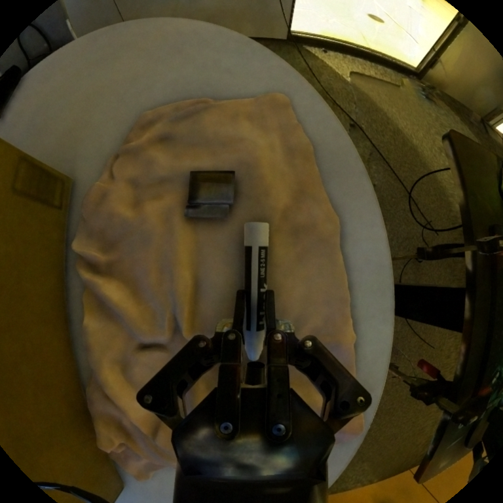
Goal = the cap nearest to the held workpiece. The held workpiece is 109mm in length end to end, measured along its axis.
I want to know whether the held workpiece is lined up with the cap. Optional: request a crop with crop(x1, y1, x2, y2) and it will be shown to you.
crop(210, 300, 310, 400)
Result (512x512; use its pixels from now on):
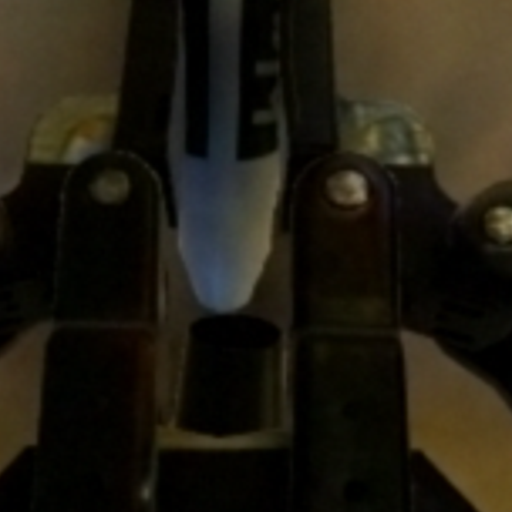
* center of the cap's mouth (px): (235,331)
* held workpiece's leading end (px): (223,297)
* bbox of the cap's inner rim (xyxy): [190, 314, 280, 349]
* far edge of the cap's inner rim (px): (236,314)
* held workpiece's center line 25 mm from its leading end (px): (226,161)
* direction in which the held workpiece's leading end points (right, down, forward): [-0.02, 1.00, 0.04]
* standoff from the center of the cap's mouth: 6.0 mm
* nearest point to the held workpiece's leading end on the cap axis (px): (237,299)
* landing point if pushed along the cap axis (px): (221,330)
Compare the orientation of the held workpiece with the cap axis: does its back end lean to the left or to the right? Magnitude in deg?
1° left
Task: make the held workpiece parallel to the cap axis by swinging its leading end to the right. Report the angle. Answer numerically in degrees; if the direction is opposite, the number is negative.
-1
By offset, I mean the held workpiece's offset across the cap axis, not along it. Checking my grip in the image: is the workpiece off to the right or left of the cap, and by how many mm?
Left, 2.3 mm
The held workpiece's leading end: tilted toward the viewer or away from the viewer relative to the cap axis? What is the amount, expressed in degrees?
9° away
